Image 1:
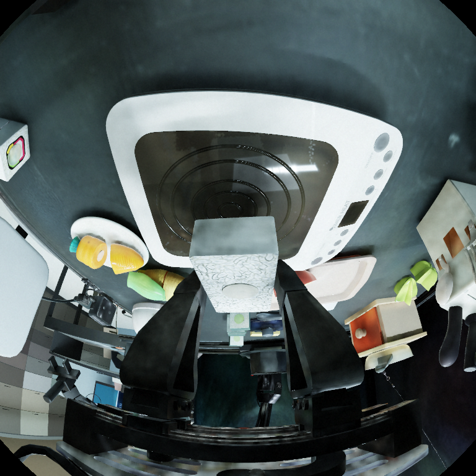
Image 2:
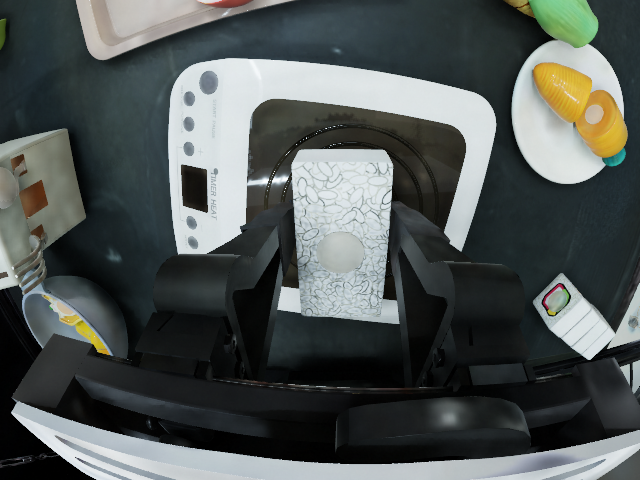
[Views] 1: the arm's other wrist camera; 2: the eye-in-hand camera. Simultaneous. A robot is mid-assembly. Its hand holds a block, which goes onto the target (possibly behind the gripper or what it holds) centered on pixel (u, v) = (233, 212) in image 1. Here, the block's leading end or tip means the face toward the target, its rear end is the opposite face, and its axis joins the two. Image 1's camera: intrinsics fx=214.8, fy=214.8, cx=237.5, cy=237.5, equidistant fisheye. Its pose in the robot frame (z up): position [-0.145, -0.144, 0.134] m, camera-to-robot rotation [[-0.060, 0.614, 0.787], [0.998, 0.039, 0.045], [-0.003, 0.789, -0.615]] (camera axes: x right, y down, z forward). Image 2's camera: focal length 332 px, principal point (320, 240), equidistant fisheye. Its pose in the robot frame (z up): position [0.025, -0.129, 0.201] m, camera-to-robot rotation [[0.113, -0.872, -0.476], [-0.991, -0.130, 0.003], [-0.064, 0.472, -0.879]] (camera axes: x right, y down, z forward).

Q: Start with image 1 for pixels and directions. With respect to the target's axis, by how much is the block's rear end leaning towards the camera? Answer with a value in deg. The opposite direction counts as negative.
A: 0
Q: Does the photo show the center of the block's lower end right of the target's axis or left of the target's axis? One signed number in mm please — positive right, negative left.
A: 4.1
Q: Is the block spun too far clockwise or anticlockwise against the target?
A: anticlockwise
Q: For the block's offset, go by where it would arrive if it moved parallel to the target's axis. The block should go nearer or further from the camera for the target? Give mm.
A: Nearer, 6.4 mm.
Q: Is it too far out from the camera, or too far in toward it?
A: Too far out from the camera, 6.4 mm.
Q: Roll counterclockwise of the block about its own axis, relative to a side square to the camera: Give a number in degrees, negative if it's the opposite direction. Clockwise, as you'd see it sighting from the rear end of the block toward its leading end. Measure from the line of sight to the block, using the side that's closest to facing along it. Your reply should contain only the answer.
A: 4
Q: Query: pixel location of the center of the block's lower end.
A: (239, 259)
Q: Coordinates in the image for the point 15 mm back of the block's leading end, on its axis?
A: (239, 282)
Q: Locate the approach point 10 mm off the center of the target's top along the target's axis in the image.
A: (232, 223)
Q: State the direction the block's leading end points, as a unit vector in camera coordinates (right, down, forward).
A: [0.01, -0.79, 0.62]
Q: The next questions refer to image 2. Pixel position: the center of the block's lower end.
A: (342, 226)
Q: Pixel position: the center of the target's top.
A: (348, 212)
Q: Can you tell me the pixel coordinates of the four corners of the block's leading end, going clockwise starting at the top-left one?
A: (297, 149), (386, 149), (377, 290), (305, 289)
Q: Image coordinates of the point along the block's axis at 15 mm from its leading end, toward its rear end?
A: (342, 242)
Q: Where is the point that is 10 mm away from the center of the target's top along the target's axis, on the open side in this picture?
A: (348, 220)
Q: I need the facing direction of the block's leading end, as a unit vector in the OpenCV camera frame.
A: [0.06, -0.47, 0.88]
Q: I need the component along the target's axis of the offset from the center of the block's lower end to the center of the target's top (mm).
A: 31.6
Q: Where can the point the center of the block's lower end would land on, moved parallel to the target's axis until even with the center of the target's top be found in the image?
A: (342, 201)
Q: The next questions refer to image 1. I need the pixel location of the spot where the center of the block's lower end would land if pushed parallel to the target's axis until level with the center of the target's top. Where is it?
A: (239, 219)
